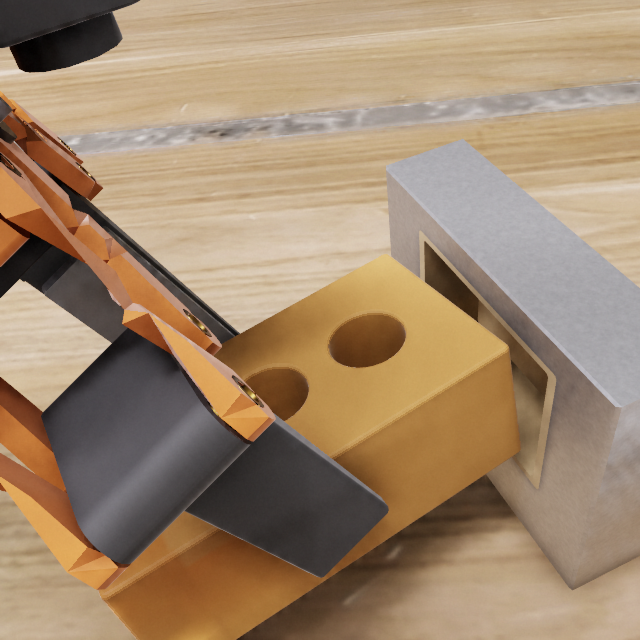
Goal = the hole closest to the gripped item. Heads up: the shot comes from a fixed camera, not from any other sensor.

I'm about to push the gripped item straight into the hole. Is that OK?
No. Swing the gripped item's tail end 8 degrees up in the image, pivoting on its leading end. Turn it 7 degrees clockwise, as seen from its tail end. Move the gripped item 5 mm down in the image and 2 mm away from the camera. Then guide it straight in.
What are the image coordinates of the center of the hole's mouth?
(477, 356)
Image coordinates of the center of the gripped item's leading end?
(452, 346)
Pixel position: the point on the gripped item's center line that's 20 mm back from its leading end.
(390, 384)
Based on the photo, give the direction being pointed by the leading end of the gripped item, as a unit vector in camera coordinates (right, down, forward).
[0.85, -0.48, 0.23]
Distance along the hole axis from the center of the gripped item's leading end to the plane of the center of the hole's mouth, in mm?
6 mm
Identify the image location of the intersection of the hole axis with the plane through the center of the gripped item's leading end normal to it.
(457, 364)
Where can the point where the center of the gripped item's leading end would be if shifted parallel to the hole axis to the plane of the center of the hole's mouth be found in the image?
(472, 338)
